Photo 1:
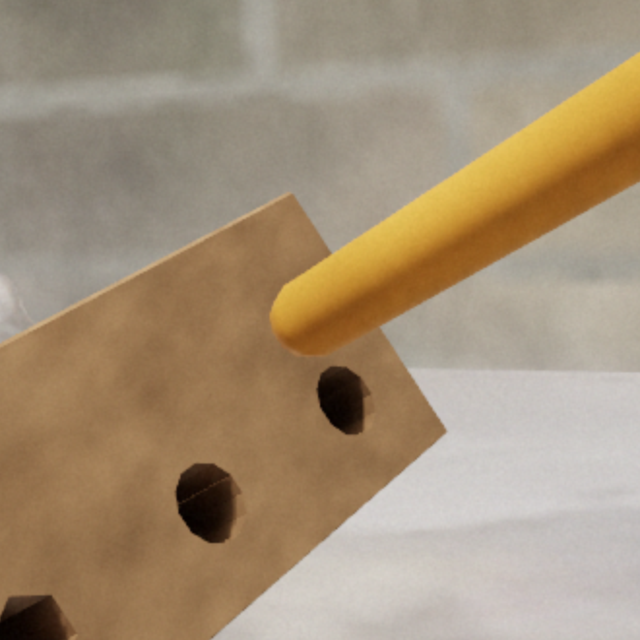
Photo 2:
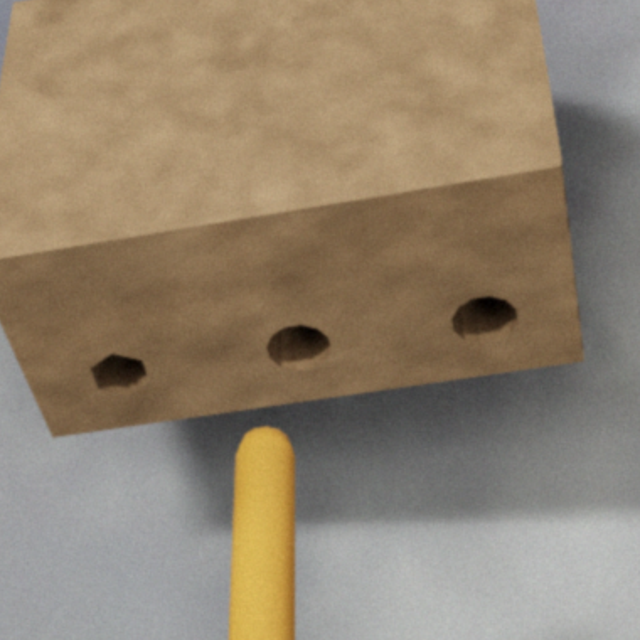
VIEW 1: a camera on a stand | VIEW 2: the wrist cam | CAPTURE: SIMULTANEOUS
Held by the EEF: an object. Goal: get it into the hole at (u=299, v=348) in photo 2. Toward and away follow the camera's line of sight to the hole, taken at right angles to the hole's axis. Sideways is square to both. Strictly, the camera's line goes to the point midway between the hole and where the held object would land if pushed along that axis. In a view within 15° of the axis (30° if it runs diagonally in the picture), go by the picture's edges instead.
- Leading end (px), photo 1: (296, 326)
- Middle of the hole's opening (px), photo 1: (211, 502)
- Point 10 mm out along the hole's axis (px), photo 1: (275, 468)
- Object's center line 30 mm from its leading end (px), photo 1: (589, 148)
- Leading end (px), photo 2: (265, 441)
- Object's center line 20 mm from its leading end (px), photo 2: (262, 589)
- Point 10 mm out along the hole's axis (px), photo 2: (299, 407)
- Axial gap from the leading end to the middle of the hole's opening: 23.3 mm
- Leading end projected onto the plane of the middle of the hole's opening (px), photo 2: (266, 296)
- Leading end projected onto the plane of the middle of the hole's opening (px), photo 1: (141, 427)
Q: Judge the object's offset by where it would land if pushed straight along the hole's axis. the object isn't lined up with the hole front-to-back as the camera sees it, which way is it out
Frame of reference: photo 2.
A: forward, toward the camera
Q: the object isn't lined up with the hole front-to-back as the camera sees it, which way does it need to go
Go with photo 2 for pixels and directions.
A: back, away from the camera
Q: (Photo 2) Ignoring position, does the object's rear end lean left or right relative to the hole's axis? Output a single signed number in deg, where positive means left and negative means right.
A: 1
